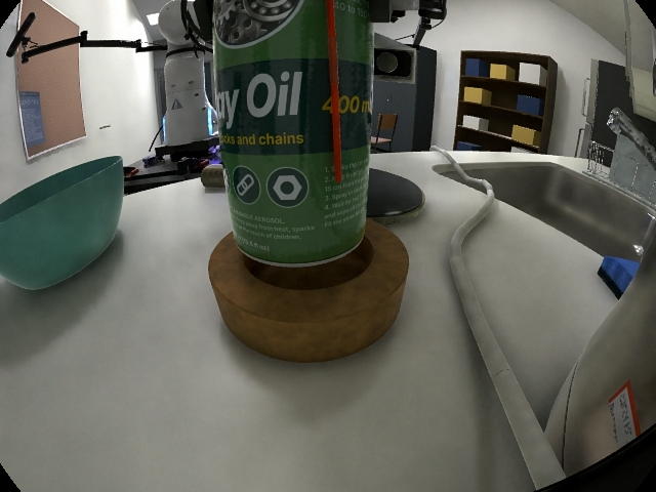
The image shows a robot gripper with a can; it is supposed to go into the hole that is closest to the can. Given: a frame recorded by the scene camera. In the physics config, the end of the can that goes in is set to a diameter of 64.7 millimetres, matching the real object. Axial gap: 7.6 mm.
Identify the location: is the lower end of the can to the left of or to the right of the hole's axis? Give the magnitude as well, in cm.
left, 0.39 cm
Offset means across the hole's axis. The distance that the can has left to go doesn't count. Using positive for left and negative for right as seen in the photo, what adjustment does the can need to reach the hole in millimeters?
-3.9 mm
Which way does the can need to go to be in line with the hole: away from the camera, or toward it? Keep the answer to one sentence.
It needs to go toward the camera.
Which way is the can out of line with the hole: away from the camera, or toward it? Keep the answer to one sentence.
It is out of line away from the camera.
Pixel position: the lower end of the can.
(299,231)
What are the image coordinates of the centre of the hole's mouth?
(307,247)
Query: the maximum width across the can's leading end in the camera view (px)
128 px
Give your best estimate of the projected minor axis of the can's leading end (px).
64 px
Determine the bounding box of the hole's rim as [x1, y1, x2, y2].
[242, 219, 373, 289]
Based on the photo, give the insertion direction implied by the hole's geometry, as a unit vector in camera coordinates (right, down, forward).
[0.00, 0.86, 0.51]
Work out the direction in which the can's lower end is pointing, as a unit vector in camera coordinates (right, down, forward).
[0.00, 0.85, 0.53]
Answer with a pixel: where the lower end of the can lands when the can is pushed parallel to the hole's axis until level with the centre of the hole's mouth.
(300,244)
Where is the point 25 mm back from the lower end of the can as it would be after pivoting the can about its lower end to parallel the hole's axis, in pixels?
(297,183)
